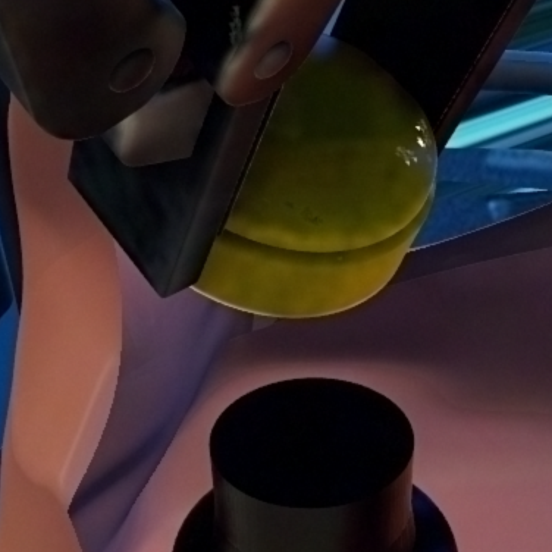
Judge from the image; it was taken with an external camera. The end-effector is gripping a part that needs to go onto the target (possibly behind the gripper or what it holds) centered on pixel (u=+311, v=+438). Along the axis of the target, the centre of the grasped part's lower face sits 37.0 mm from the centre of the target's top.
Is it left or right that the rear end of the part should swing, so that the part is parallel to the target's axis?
left

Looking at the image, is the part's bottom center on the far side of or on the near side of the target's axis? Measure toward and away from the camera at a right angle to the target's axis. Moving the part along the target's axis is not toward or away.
far side

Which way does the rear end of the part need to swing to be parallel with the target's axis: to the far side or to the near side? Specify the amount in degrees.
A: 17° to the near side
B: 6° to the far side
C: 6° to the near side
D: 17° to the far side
D

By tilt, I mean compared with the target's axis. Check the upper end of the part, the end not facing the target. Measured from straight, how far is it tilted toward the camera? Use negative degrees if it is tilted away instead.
17°
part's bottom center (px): [267, 202]
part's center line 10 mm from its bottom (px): [285, 147]
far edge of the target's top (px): [308, 377]
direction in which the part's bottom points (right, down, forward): [-0.21, 0.50, 0.84]
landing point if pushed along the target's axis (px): [277, 413]
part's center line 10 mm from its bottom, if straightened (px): [264, 133]
